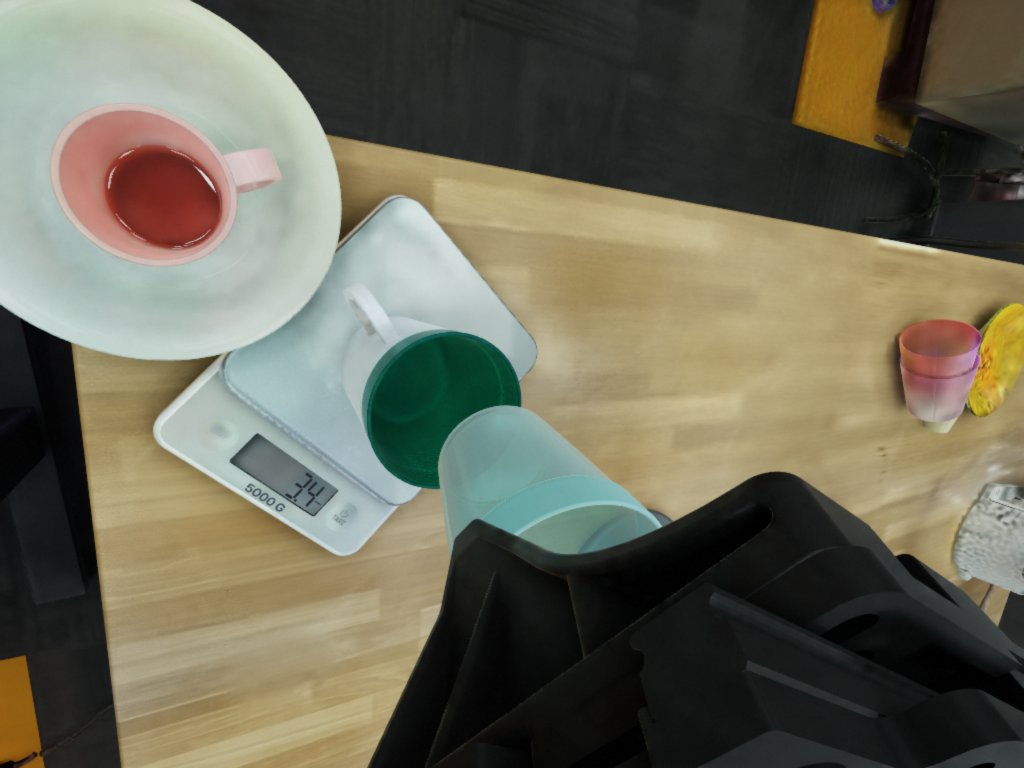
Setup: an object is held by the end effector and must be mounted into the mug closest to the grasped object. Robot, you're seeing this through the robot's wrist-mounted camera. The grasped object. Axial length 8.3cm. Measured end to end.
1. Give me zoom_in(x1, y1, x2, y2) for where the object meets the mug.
zoom_in(300, 230, 650, 580)
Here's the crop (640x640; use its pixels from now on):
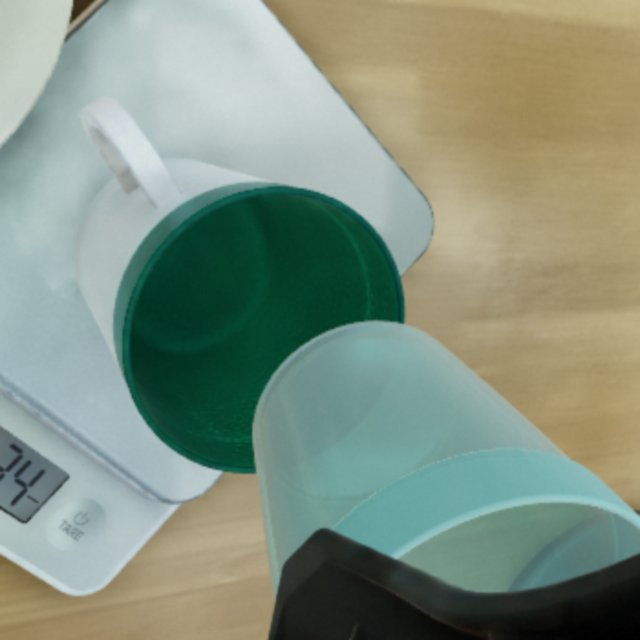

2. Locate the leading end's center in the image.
[358, 413]

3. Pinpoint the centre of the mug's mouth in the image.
[274, 335]

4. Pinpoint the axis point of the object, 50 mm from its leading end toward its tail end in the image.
[429, 544]

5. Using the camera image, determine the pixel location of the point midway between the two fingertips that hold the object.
[321, 551]

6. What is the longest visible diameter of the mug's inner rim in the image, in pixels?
287 px

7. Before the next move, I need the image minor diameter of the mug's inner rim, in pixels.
253 px

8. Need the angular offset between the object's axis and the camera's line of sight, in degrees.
38°

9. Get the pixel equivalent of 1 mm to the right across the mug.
3.8

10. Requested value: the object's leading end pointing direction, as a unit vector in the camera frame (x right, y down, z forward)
[-0.32, -0.43, 0.85]

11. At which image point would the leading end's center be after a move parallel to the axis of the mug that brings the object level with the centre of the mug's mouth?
[341, 399]

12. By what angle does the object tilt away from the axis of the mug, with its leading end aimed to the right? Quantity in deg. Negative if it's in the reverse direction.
8

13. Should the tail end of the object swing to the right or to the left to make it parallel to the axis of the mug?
Right

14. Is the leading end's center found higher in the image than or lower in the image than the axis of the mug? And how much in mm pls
Lower, 20.9 mm

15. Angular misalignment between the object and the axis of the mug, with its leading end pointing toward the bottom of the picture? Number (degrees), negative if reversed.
-11

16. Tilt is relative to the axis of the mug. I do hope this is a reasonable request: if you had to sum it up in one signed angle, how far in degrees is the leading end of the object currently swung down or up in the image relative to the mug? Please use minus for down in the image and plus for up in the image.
+11°
